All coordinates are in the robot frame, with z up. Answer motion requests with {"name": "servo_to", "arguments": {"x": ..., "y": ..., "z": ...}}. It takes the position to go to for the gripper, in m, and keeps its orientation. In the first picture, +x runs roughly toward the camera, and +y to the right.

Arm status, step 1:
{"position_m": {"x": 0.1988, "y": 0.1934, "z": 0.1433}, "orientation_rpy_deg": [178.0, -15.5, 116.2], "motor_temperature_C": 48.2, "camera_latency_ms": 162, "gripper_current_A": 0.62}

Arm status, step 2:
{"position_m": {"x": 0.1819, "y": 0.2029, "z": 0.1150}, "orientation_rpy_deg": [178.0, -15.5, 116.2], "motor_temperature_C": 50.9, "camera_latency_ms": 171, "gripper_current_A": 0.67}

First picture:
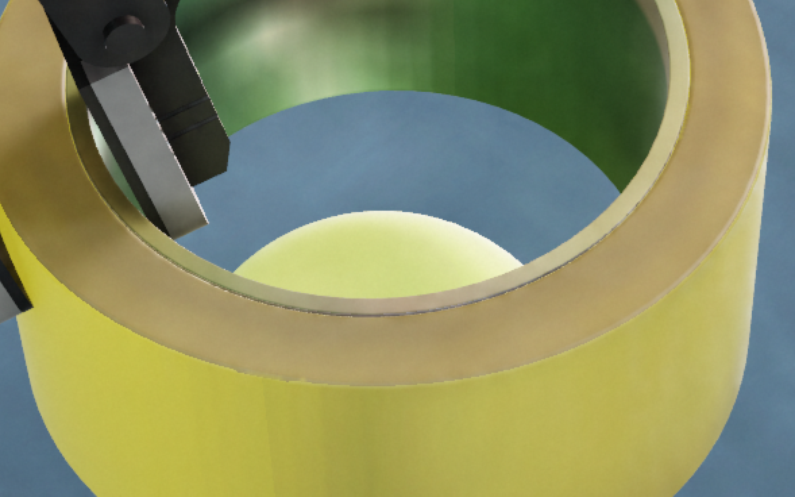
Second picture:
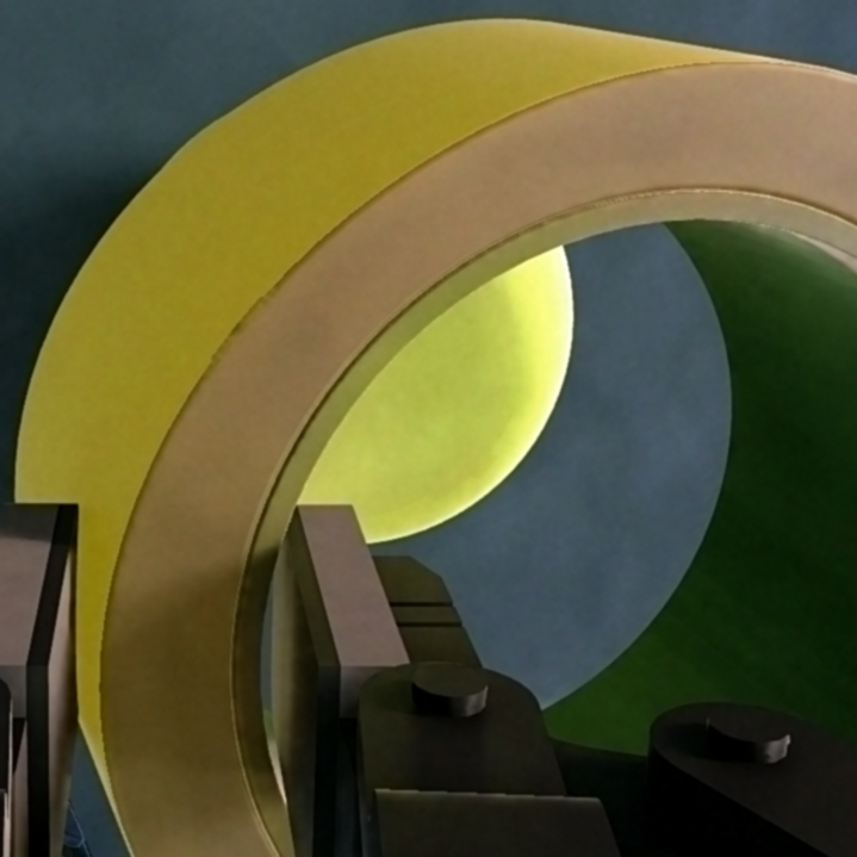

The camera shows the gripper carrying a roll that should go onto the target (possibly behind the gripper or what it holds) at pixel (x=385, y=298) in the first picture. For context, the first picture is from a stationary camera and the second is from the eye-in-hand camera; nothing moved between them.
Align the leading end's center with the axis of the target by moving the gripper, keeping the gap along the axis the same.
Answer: {"name": "servo_to", "arguments": {"x": 0.1760, "y": 0.2022, "z": 0.1150}}

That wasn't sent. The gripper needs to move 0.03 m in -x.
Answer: {"name": "servo_to", "arguments": {"x": 0.1519, "y": 0.2029, "z": 0.1150}}
